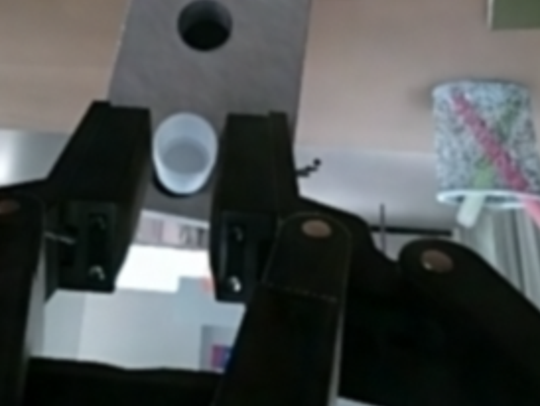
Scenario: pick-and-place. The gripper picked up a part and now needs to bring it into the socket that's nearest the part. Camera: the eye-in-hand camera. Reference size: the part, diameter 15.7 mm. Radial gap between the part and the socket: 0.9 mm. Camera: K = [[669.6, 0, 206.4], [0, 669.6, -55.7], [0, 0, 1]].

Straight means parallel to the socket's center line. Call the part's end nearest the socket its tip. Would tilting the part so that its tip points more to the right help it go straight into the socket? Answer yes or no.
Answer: yes

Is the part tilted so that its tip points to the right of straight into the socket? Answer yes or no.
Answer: no

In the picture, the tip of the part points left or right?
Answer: left

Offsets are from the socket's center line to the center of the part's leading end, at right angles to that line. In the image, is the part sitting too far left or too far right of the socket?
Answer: Right

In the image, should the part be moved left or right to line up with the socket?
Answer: Left
